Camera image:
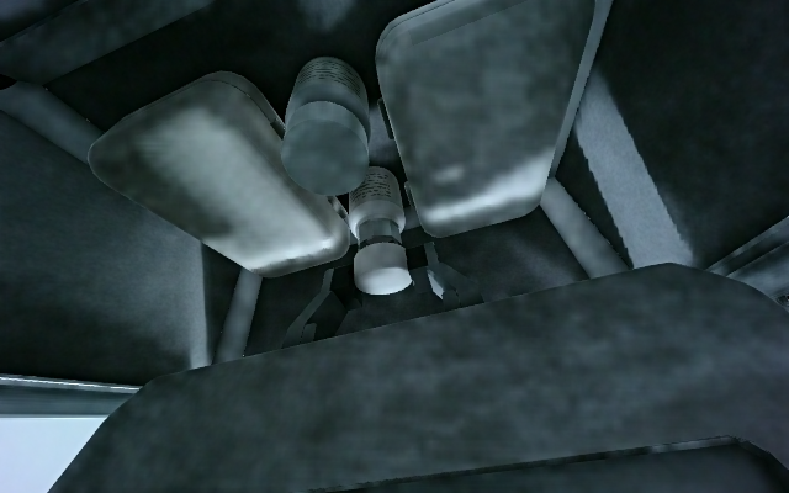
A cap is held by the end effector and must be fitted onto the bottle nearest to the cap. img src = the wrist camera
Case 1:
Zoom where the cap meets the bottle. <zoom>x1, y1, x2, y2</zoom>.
<zoom>330, 210, 460, 340</zoom>
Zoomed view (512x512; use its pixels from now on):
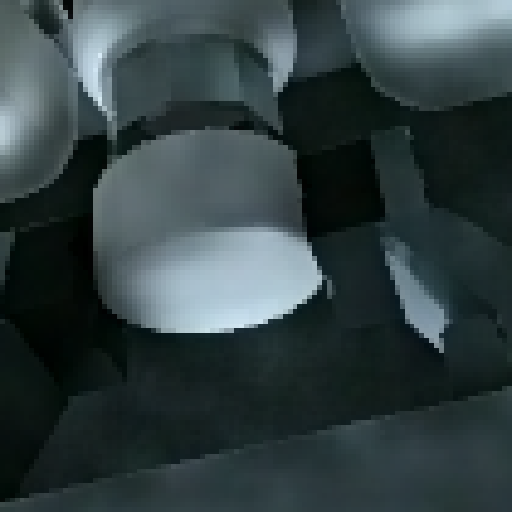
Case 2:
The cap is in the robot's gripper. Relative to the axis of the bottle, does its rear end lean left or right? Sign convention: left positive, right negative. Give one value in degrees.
0
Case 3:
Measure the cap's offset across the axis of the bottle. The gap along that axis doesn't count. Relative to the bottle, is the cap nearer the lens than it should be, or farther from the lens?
Farther
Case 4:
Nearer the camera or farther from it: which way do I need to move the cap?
Nearer the camera.
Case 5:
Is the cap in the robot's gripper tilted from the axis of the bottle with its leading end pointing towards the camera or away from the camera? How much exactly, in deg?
towards, 1 degree
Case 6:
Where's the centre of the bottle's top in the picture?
(195, 154)
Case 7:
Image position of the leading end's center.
(203, 193)
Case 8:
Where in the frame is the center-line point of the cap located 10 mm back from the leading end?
(210, 257)
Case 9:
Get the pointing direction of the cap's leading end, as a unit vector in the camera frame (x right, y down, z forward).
[-0.12, -0.80, 0.58]
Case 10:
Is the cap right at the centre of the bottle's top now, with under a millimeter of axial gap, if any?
no
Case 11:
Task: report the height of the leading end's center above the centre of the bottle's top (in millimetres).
5 mm
